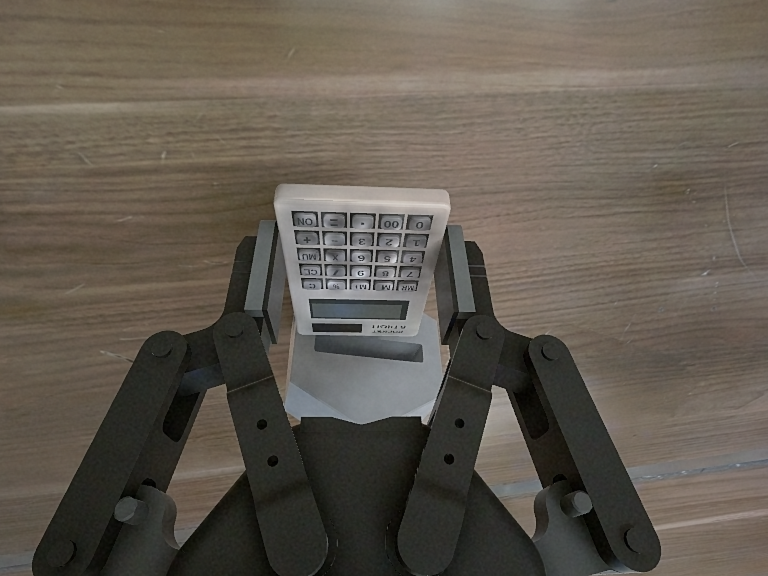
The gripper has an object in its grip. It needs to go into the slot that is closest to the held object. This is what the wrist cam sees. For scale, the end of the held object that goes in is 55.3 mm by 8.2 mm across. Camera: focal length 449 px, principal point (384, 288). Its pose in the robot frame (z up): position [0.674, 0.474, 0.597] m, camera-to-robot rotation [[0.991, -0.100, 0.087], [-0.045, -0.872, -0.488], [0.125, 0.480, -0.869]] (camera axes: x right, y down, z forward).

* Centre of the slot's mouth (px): (370, 347)
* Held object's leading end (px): (358, 328)
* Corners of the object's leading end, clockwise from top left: (299, 320), (415, 322), (416, 337), (298, 335)
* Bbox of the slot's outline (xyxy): [313, 332, 423, 363]
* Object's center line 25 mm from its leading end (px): (359, 300)
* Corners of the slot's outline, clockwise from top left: (315, 332), (422, 344), (423, 363), (313, 351)
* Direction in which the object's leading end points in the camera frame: [-0.07, 0.56, 0.83]

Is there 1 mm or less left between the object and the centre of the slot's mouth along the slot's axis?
No
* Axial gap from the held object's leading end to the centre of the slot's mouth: 27 mm
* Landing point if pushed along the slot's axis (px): (347, 355)
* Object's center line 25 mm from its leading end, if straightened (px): (370, 298)

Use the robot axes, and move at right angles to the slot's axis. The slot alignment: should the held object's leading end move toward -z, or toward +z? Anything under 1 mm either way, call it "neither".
-z

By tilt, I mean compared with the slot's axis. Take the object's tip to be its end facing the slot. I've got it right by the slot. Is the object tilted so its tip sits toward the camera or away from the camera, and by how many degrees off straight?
Tip away from the camera, 6.5°

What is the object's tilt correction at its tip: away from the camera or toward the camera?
The tip needs 6.5° toward the camera.

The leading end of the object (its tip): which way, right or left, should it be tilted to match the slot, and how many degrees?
Left, 9.2°

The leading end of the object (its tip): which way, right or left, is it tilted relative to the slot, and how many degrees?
Right, 9.2°

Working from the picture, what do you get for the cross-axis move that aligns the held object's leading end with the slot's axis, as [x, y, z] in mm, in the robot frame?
[12.5, -0.7, -5.7]

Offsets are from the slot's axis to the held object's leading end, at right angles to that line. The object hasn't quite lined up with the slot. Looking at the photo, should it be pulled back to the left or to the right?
It should be pulled back to the right.

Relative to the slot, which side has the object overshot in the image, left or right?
Left

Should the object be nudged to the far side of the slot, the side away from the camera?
Yes

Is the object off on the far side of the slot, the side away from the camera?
No

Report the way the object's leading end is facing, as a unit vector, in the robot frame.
[-0.05, -0.89, -0.46]

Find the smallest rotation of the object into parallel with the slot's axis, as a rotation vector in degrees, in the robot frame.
[-2, 5, -10]
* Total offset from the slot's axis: 14 mm
